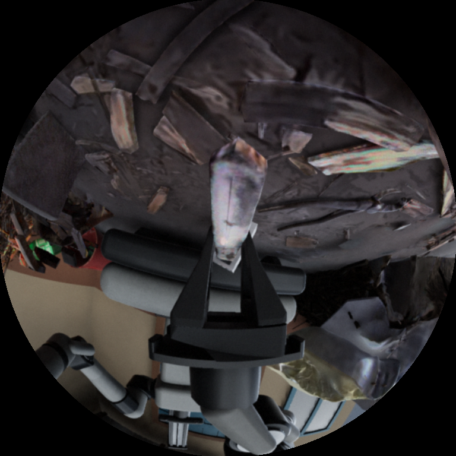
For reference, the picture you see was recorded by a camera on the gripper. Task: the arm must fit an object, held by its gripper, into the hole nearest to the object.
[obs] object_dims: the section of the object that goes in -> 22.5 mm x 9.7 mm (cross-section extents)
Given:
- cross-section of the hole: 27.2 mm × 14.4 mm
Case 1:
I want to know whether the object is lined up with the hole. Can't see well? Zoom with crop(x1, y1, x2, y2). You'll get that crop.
crop(170, 180, 270, 280)
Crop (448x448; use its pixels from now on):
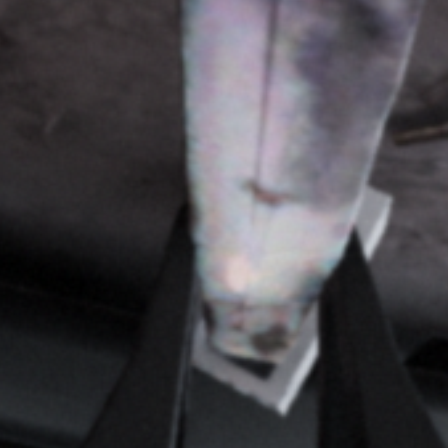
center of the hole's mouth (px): (239, 341)
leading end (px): (247, 343)
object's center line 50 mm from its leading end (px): (254, 296)
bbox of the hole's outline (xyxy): [190, 301, 288, 382]
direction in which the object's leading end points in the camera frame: [-0.05, 0.38, 0.92]
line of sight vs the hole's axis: 12°

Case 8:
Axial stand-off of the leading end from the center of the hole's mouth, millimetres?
Hard to tell when looking along the axis: roughly 0 to 18 mm. A look from the side would help.
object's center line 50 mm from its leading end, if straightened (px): (222, 305)
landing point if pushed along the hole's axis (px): (251, 348)

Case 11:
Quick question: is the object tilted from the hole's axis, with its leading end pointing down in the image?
yes

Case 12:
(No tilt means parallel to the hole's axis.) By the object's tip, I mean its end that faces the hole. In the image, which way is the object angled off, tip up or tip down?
Tip down

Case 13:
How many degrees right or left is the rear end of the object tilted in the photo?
8° right.

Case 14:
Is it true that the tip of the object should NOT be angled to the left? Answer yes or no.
yes

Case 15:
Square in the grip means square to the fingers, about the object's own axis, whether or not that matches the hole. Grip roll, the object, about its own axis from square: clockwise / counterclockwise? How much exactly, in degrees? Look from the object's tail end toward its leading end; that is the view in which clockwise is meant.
clockwise, 9°

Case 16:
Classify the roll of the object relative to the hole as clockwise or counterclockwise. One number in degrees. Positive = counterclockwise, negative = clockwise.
19

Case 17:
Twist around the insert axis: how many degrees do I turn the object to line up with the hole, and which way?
19°, clockwise

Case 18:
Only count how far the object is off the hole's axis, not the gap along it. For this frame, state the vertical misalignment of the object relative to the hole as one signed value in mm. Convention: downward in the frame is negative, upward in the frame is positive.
-2.3 mm

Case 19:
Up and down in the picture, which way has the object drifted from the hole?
Down
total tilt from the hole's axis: 8°
